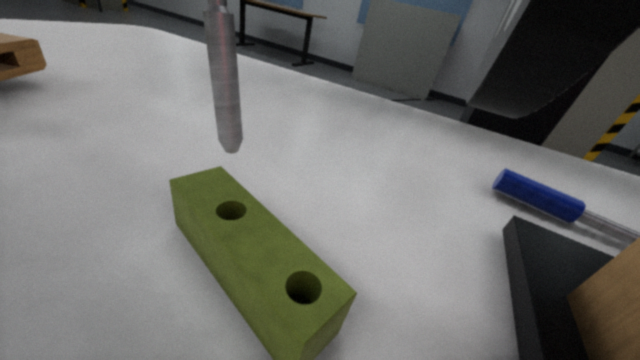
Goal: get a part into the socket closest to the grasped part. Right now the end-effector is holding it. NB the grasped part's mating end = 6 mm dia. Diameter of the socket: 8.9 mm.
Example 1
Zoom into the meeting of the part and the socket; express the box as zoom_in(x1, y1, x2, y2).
zoom_in(90, 10, 340, 260)
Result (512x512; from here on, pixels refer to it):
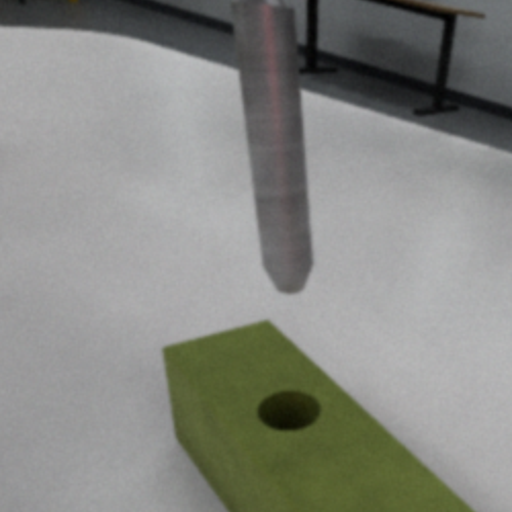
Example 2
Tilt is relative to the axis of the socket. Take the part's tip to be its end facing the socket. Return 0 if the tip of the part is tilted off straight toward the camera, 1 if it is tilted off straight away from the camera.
0
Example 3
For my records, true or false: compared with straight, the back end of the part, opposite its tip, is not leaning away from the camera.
False
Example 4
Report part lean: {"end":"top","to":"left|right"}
{"end":"top","to":"left"}
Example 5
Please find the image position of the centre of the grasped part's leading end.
[290, 290]
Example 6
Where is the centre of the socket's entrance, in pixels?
[289, 409]
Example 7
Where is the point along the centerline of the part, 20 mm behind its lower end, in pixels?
[274, 119]
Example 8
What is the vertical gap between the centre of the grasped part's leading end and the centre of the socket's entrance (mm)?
20.4
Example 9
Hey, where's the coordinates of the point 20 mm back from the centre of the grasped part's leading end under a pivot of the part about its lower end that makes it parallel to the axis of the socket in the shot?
[292, 125]
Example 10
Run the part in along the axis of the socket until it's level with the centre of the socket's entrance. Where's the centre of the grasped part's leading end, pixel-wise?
[289, 410]
